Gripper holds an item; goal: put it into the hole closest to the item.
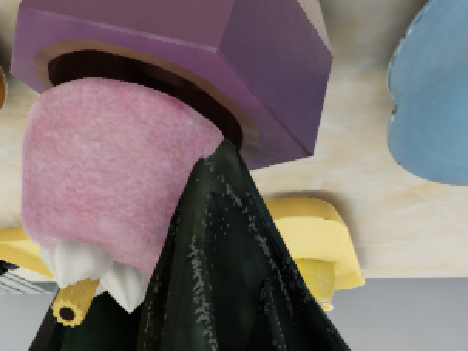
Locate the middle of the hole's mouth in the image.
(142, 110)

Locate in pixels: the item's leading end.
(131, 134)

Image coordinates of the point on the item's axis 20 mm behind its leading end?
(111, 204)

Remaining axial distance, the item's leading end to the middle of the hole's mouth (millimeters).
8.7 mm

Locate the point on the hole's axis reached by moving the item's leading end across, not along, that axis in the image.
(131, 137)

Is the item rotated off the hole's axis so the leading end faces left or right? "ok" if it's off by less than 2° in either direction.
left

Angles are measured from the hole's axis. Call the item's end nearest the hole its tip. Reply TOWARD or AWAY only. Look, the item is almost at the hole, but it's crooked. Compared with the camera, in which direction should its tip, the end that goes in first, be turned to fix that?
TOWARD

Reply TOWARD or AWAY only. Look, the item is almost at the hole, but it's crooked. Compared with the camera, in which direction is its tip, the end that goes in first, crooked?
AWAY
